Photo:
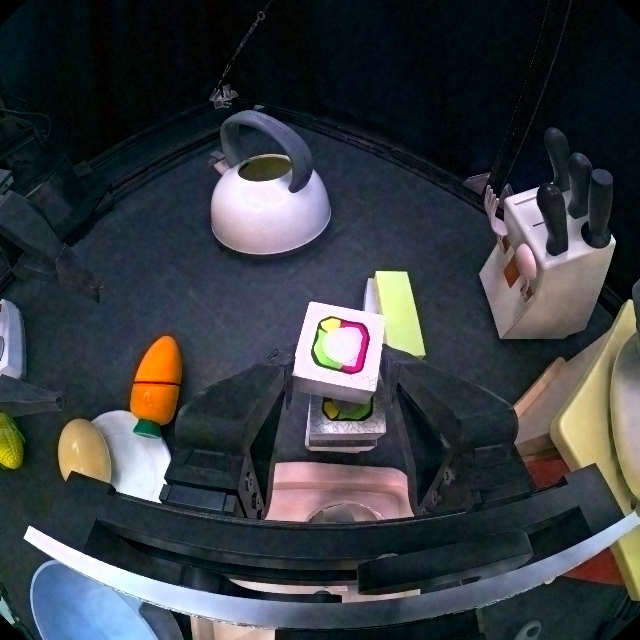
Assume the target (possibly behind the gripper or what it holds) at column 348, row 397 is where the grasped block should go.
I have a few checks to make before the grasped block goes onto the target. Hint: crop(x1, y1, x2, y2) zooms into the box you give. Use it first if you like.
crop(230, 260, 460, 490)
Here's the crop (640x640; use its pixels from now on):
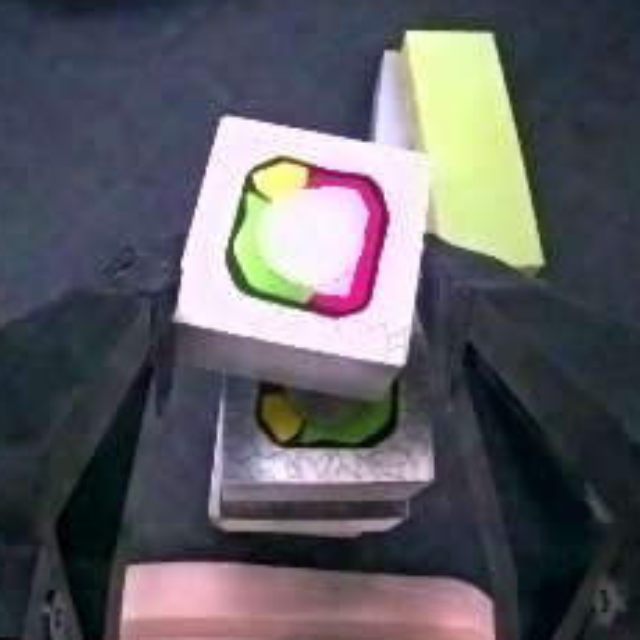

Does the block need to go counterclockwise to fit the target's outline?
Yes

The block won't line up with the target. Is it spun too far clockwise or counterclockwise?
It's spun 11.0° too far clockwise.

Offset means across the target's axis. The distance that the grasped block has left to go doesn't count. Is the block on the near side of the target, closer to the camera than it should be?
No

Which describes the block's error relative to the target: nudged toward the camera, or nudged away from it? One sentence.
It's nudged away from the camera.

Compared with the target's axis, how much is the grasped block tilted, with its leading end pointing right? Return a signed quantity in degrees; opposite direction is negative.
-0.4

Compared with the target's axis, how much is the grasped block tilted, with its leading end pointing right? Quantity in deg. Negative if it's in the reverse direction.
-0.4

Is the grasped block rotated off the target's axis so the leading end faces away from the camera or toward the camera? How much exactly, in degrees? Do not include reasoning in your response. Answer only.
0.8° away

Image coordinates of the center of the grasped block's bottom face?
(297, 287)

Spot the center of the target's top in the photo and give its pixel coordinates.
(328, 383)

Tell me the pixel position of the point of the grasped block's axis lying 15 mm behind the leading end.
(304, 254)

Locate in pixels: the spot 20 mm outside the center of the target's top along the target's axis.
(341, 348)

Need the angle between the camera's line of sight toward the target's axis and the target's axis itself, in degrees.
17.1

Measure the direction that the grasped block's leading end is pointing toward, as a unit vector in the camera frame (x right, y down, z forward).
[-0.02, 0.50, 0.87]

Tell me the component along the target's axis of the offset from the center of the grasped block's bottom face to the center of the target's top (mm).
3.7

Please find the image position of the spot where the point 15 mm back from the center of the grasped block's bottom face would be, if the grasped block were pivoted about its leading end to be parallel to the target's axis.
(303, 253)

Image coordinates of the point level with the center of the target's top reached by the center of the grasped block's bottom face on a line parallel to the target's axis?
(296, 295)
